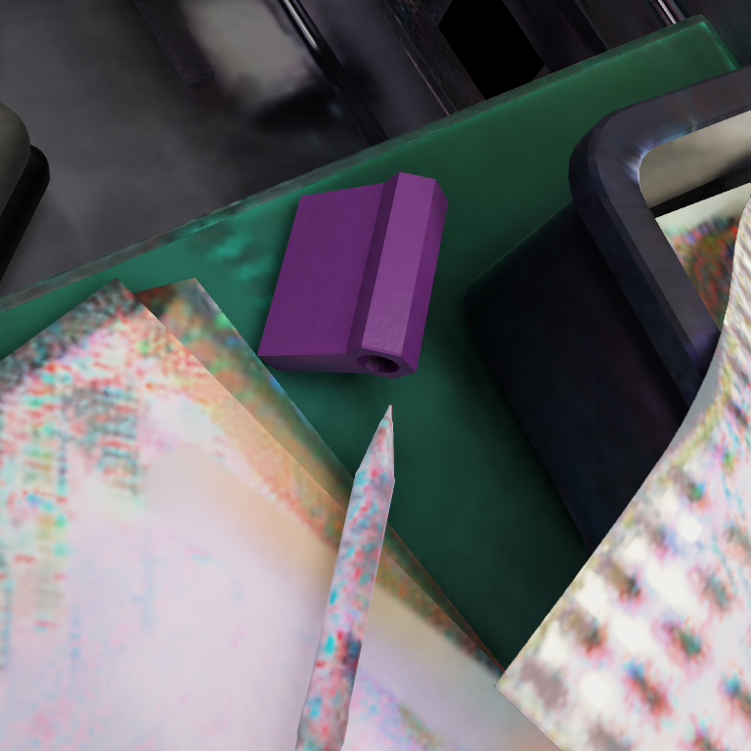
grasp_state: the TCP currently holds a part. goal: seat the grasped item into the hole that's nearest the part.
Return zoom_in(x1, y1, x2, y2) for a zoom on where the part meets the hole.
zoom_in(230, 300, 500, 570)
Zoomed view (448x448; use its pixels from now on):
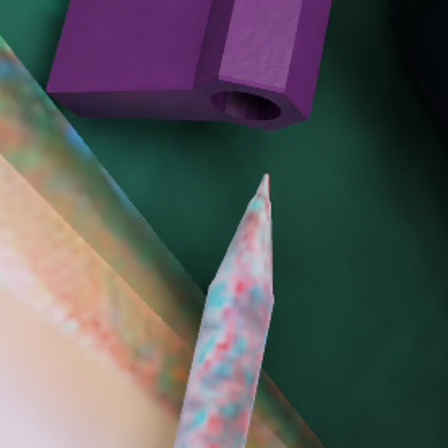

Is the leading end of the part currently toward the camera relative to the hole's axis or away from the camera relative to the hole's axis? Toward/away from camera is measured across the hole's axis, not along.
Away

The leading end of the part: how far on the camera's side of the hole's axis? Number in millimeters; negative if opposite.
-2.6

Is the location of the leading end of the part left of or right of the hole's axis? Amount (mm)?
Right, 4.4 mm

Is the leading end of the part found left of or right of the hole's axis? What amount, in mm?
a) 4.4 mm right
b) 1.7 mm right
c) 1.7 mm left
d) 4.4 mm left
a

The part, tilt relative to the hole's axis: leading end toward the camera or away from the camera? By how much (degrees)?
Toward, 1°
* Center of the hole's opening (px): (246, 106)
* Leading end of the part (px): (266, 174)
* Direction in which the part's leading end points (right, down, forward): [0.20, -0.92, 0.33]
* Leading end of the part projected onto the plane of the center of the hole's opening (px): (277, 119)
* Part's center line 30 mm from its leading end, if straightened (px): (221, 404)
